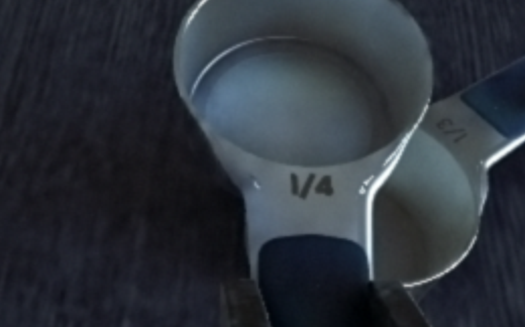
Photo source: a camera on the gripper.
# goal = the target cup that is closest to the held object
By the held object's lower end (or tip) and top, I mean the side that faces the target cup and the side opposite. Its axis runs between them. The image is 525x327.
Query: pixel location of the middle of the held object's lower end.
[288, 121]
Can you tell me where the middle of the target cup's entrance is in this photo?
[363, 187]
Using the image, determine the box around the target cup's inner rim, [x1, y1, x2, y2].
[251, 106, 474, 281]
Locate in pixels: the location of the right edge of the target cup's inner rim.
[474, 223]
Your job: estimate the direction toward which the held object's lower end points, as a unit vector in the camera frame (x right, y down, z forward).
[-0.02, 0.41, 0.91]
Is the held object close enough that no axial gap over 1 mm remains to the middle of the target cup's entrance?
no
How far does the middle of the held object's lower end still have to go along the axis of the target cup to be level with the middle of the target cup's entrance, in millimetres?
18.4 mm
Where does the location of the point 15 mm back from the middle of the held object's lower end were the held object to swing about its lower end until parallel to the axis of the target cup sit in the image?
[300, 78]
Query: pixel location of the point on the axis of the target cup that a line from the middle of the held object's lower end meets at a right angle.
[382, 142]
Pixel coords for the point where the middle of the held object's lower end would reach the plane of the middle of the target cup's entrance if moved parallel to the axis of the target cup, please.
[275, 167]
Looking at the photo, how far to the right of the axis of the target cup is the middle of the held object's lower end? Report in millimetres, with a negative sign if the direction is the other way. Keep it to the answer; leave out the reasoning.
-24.7
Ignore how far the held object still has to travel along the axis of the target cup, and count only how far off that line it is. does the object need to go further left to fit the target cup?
no
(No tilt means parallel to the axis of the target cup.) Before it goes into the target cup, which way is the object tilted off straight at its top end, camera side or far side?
Camera side
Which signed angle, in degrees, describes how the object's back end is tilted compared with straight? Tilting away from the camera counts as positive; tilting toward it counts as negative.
-10°
